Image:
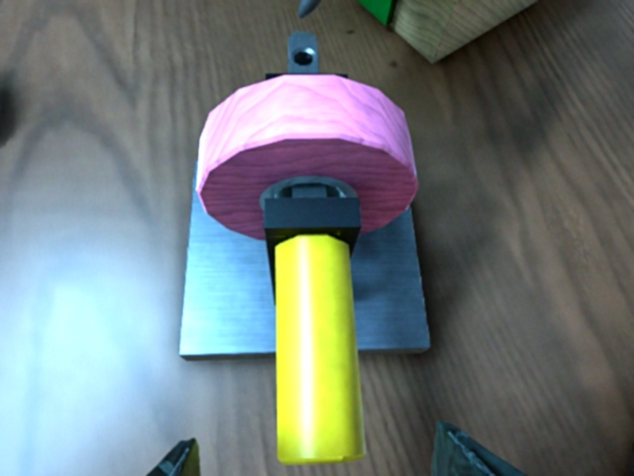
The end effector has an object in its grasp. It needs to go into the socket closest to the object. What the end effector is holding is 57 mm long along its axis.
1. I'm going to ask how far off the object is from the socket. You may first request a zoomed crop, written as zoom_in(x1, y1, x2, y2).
zoom_in(250, 0, 350, 100)
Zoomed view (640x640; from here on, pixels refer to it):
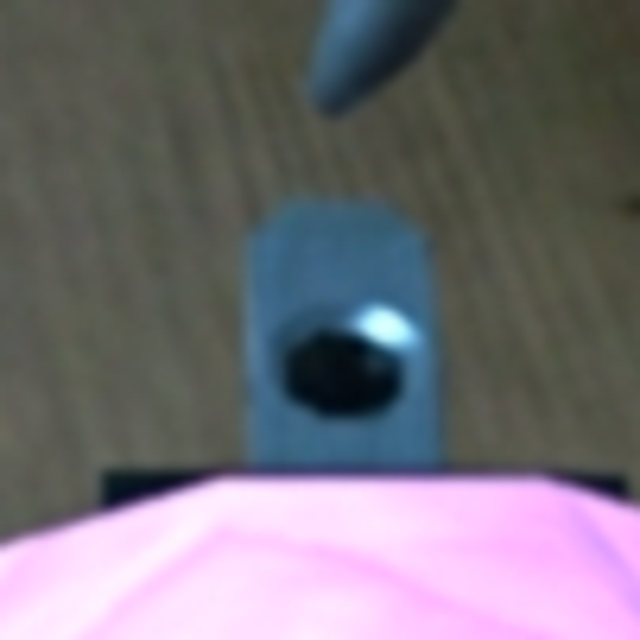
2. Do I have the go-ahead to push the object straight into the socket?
No. Tilt the object's upper end 28° left, pivoting on its bottom. Move the object 2 mm right and 4 mm closer to the camera. Then push it straight in.
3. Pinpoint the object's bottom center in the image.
(324, 102)
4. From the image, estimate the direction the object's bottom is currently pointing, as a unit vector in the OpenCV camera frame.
[-0.52, 0.33, 0.79]
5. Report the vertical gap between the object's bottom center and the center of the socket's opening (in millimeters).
14 mm
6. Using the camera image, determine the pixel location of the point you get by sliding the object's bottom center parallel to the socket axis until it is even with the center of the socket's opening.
(320, 310)
